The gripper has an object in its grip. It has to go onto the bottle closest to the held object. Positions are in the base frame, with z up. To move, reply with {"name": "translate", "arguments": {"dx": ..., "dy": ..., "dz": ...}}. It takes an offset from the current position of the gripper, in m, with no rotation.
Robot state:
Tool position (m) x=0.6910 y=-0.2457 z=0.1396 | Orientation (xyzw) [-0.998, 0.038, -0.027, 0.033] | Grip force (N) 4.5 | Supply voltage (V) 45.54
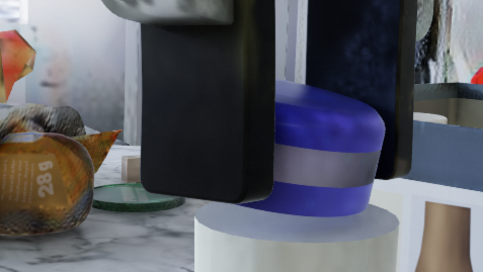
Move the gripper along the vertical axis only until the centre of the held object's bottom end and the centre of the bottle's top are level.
{"name": "translate", "arguments": {"dx": 0.0000, "dy": 0.0000, "dz": -0.0045}}
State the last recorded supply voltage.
45.54 V
